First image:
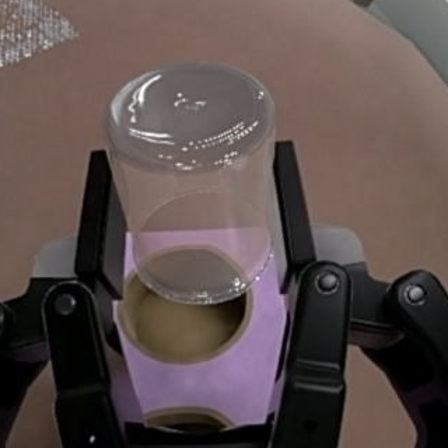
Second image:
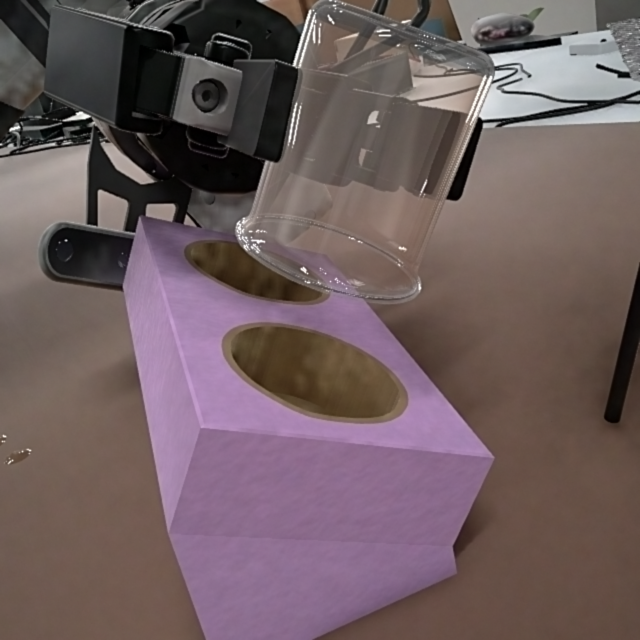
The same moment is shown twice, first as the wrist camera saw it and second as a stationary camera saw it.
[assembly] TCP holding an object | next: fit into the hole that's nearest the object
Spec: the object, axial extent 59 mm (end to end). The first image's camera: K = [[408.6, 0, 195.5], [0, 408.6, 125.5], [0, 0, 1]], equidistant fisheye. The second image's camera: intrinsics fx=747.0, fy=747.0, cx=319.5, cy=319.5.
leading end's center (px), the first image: (202, 240)
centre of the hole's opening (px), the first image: (184, 299)
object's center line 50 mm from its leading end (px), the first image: (189, 125)
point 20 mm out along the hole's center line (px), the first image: (178, 275)
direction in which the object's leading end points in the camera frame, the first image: [0.08, 0.79, 0.60]
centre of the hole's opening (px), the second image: (315, 369)
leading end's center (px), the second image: (327, 260)
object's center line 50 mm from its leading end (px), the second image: (395, 64)
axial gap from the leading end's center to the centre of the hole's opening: 34.1 mm
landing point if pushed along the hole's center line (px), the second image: (288, 374)
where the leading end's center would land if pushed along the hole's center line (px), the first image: (209, 286)
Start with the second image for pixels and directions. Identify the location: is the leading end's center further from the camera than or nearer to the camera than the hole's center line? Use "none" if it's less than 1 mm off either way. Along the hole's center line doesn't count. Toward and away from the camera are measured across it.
nearer
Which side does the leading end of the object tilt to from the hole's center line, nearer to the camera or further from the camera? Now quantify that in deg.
further, 2°
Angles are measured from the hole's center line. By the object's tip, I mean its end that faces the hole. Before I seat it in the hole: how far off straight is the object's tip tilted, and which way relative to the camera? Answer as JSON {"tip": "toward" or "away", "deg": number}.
{"tip": "away", "deg": 2}
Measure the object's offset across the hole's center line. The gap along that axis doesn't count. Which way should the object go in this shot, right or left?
It should go right.
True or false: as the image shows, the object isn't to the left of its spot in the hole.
False
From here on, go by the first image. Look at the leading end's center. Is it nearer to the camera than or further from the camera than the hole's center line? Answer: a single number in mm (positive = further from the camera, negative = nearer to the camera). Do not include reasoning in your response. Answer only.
3.6
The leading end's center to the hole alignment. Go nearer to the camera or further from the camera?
nearer
